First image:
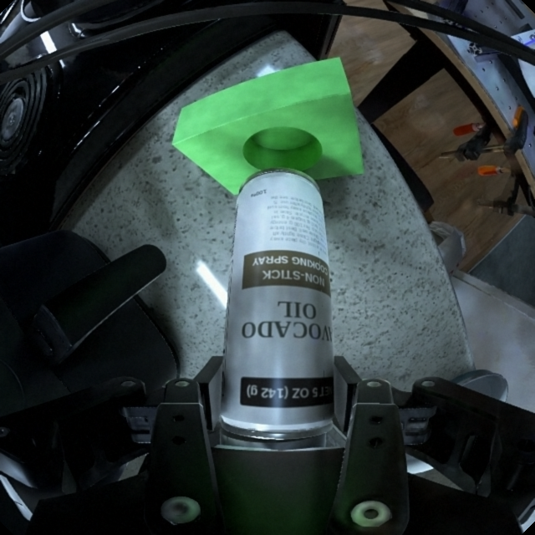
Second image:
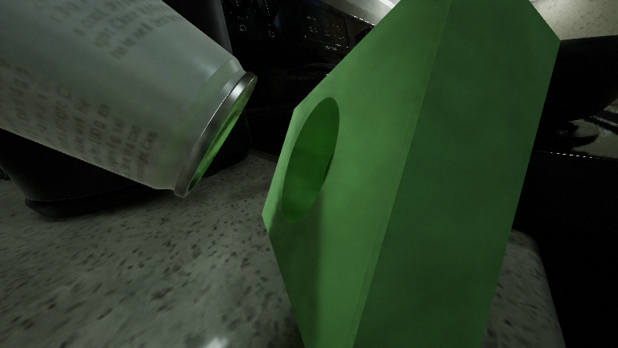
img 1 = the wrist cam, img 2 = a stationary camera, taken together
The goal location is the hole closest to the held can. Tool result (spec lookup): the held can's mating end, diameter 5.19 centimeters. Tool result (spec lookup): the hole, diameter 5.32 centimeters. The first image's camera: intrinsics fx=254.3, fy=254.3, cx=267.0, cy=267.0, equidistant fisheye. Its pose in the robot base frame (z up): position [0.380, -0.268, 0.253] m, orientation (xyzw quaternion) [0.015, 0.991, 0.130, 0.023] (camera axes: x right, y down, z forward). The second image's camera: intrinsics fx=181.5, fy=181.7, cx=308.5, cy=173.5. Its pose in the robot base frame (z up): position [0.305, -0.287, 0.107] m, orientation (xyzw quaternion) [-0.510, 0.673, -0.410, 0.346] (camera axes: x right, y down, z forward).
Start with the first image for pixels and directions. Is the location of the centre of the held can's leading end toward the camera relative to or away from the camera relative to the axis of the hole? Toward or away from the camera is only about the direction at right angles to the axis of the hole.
away

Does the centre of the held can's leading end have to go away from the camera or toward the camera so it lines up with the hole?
toward

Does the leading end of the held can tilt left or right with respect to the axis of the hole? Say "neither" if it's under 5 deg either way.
neither

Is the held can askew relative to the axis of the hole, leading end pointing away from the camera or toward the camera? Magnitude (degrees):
away, 13 deg

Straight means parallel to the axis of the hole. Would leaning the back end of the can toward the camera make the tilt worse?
Yes

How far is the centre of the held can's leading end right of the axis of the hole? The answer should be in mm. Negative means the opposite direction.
-2.3

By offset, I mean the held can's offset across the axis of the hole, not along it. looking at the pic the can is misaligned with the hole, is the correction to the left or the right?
to the right
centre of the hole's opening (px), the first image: [282, 153]
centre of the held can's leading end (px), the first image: [279, 196]
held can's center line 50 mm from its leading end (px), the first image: [279, 270]
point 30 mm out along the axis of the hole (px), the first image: [283, 191]
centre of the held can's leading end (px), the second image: [223, 137]
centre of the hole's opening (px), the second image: [303, 159]
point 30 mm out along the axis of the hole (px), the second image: [230, 134]
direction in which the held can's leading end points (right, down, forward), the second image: [0.78, 0.47, 0.40]
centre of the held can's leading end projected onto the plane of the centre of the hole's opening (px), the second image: [300, 162]
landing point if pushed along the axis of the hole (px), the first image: [279, 155]

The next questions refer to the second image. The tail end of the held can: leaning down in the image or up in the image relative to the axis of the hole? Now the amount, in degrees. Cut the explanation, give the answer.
up, 13 deg

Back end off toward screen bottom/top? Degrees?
Toward screen top, 13°
